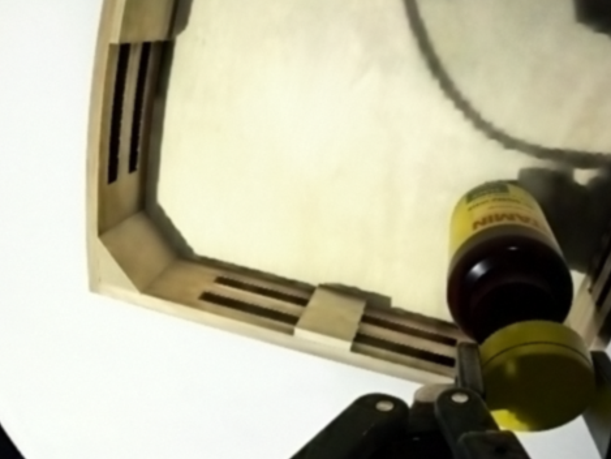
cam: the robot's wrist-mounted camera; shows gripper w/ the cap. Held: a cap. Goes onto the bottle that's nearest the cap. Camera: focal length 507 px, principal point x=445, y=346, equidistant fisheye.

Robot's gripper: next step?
Tilt the cap's rear end 3° to the right and 10° nearer to the camera, pivoting on its leading end. Move the cap 3 mm to the left and 8 mm nearer to the camera. Then guide it straight on.
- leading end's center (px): x=532, y=364
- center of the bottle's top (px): x=515, y=322
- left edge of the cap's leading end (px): x=474, y=373
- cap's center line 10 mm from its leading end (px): x=535, y=386
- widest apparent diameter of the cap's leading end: 117 px
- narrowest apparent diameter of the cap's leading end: 82 px
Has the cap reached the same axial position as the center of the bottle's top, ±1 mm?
no
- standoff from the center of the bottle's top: 17 mm
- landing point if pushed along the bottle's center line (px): x=527, y=339
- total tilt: 11°
